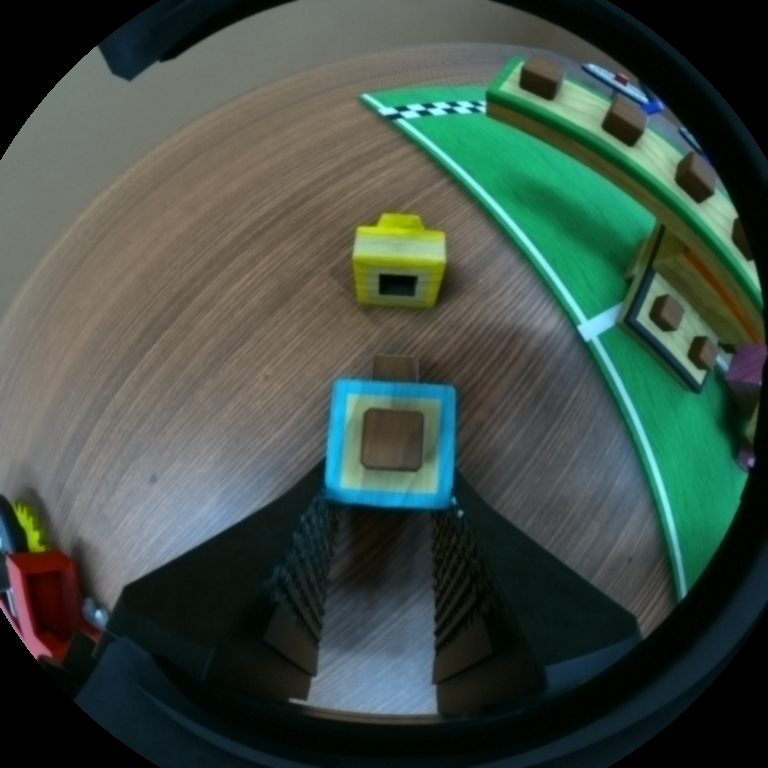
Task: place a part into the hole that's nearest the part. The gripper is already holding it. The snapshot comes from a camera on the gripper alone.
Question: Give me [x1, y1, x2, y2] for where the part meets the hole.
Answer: [250, 170, 610, 530]
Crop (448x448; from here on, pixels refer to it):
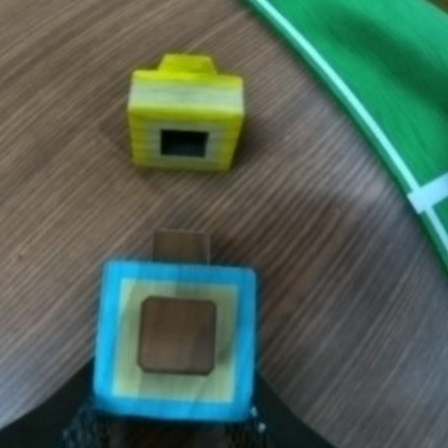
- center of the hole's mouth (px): [183, 144]
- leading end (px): [180, 238]
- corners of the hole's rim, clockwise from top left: [159, 129], [209, 132], [205, 158], [160, 155]
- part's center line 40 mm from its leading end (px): [171, 400]
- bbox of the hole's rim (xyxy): [159, 129, 209, 158]
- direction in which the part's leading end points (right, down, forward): [0.06, -0.96, 0.28]

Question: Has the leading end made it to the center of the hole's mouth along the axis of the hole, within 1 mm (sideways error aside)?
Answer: no
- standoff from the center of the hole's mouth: 32 mm
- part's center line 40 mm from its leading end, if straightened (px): [172, 400]
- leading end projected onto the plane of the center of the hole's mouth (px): [185, 134]

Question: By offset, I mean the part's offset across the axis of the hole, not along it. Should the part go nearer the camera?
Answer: No

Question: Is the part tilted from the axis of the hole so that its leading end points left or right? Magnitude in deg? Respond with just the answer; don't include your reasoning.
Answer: 0°
